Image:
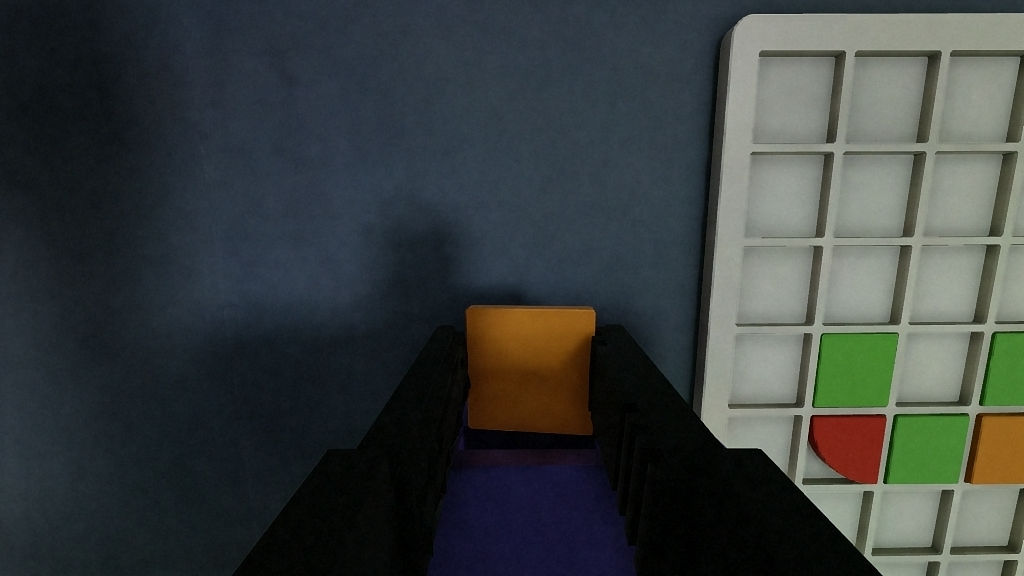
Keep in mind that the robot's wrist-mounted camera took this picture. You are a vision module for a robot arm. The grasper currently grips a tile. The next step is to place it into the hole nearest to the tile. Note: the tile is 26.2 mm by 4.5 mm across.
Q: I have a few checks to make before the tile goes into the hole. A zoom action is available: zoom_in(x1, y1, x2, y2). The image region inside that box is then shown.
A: zoom_in(380, 190, 700, 510)
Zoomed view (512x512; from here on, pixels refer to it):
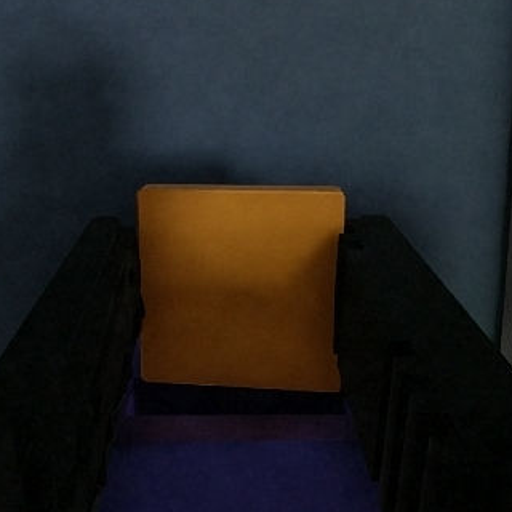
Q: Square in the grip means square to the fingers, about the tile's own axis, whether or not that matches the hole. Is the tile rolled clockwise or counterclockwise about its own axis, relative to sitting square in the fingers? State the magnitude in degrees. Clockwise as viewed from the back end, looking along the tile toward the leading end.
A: Clockwise, 6 degrees
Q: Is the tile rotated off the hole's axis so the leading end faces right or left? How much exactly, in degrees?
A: 0 degrees
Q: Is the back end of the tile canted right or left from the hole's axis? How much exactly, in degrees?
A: 0 degrees
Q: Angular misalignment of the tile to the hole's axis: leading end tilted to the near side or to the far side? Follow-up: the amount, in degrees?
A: Near side, 1 degree
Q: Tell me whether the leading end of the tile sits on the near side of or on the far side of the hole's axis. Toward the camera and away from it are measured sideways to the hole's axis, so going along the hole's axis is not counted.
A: Near side
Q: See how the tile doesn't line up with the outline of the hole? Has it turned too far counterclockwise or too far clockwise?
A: clockwise
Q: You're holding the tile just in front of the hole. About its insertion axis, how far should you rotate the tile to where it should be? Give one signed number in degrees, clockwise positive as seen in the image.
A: -7°
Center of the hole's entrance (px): [241, 394]
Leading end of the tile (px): [239, 379]
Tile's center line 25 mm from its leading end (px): [239, 196]
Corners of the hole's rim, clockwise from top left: [134, 377], [345, 376], [362, 414], [124, 415]
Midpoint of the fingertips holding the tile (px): [239, 272]
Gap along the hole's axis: 3.3 mm
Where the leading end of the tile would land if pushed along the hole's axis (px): [239, 402]
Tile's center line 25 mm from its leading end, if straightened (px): [240, 197]
